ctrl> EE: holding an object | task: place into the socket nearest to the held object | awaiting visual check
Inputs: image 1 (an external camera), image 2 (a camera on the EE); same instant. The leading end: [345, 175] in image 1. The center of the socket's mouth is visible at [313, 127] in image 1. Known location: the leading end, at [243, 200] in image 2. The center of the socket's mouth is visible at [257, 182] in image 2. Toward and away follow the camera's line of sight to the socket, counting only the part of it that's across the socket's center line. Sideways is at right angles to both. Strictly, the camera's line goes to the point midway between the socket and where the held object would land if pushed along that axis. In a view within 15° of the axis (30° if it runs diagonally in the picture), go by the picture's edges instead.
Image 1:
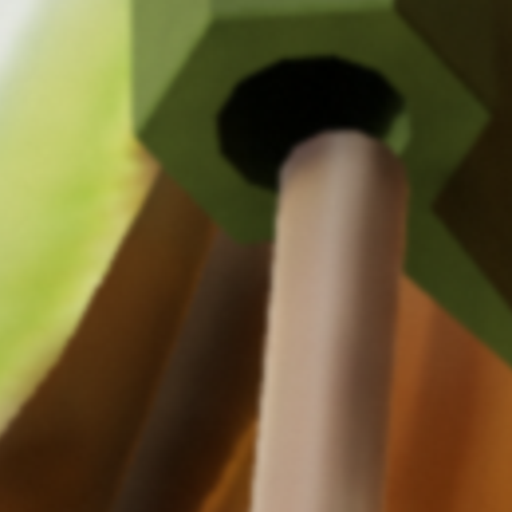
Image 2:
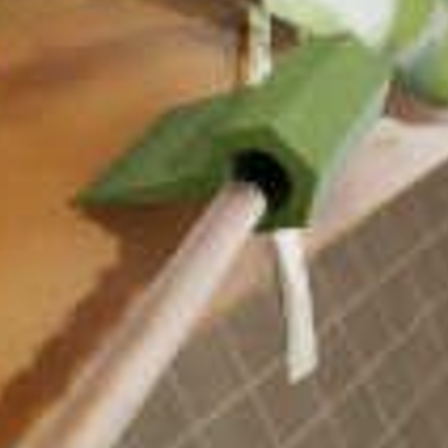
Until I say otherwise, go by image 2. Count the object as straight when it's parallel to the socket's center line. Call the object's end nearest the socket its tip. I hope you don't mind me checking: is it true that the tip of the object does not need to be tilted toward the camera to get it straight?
No
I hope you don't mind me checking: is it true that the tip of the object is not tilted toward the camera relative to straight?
Yes
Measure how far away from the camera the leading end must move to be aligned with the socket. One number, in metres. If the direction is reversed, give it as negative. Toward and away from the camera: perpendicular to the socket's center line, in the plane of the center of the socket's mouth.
-0.0023
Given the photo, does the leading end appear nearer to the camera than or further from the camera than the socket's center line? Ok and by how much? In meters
further, 0.0023 m
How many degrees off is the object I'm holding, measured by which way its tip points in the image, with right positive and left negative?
-2°
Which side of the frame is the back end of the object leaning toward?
Right
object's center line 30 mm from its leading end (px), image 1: [319, 456]
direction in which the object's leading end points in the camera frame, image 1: [0.04, -0.61, 0.79]
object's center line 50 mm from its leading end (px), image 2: [146, 339]
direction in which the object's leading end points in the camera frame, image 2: [0.27, -0.39, 0.88]
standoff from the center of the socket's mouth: 0.0043 m
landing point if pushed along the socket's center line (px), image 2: [251, 189]
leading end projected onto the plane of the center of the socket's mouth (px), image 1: [344, 133]
